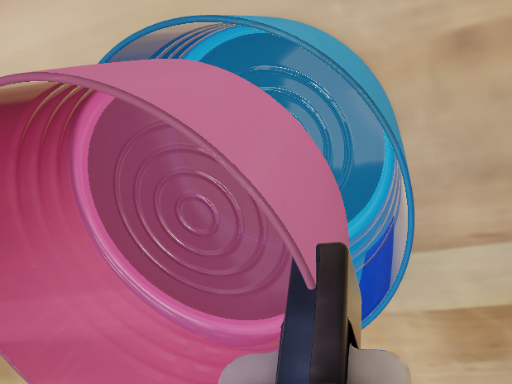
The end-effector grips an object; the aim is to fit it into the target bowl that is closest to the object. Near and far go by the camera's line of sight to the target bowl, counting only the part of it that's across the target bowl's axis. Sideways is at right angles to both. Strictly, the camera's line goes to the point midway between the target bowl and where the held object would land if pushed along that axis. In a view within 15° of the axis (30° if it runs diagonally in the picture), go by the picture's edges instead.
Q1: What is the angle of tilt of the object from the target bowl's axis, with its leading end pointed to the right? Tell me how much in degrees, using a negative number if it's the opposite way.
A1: +2
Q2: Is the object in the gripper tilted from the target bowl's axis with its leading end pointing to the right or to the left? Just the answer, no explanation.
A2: right
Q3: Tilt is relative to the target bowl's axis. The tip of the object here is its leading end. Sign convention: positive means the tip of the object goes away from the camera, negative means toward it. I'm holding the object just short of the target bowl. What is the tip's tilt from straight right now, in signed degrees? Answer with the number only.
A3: -5
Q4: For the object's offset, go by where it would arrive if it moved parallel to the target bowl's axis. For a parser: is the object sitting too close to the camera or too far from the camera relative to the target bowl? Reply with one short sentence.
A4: It is too close to the camera.
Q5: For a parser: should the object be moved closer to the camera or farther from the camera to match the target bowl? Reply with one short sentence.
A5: It should be moved farther from the camera.
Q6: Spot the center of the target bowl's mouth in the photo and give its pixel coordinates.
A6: (229, 204)
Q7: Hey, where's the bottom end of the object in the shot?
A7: (203, 208)
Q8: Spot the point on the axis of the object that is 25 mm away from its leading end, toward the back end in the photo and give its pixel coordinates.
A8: (160, 251)
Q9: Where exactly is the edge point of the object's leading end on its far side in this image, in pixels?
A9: (140, 284)
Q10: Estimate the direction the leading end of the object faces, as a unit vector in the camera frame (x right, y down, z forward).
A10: [0.43, -0.52, 0.74]
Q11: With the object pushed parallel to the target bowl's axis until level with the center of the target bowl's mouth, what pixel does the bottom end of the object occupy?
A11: (218, 190)
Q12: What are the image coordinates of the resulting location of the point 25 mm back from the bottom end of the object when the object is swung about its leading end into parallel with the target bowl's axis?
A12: (166, 249)
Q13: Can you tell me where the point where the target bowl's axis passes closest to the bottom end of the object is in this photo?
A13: (214, 222)
